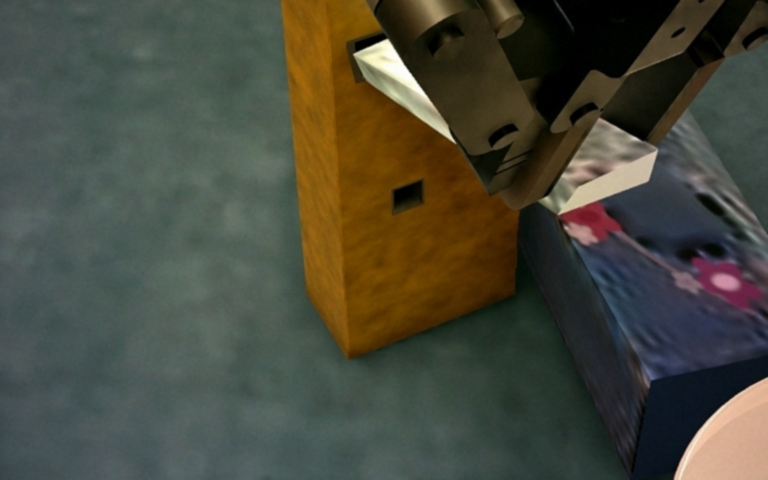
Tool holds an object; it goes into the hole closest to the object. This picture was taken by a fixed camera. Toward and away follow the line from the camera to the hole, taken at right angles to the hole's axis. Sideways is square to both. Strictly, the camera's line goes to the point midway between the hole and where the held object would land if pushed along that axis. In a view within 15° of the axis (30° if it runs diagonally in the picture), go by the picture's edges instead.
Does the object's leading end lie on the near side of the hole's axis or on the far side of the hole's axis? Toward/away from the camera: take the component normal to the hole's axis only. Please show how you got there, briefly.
Leading end at x=393, y=51, hole at x=405, y=45
Gap along the axis ≈ 4.1 mm
Pushed straight in, it lands at x=385, y=40
Its miss has a component of 16.1 px to the near side
Scale that way ≈ 3.11 px/mm
Offset = 16.1 / 3.11 = 5.2 mm
So: near side
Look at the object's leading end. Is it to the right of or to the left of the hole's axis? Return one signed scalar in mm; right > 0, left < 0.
-3.0
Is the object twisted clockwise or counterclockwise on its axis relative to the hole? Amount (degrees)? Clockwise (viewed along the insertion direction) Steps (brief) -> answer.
Across its leading end, its midline runs from x=355, y=67 to x=430, y=34
Matched to the hole, that would run from x=354, y=66 to x=430, y=35
So it's rolled about 1° counterclockwise
So: counterclockwise, 1 degree
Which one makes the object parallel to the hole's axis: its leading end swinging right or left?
right
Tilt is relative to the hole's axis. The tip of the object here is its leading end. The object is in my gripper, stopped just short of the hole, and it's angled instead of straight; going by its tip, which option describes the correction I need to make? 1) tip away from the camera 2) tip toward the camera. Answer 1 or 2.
2
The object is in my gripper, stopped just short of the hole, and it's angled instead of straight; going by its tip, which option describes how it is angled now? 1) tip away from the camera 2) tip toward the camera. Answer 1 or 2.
1
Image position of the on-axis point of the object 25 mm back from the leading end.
x=453, y=87
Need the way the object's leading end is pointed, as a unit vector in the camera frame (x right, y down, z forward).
[-0.51, -0.40, 0.76]
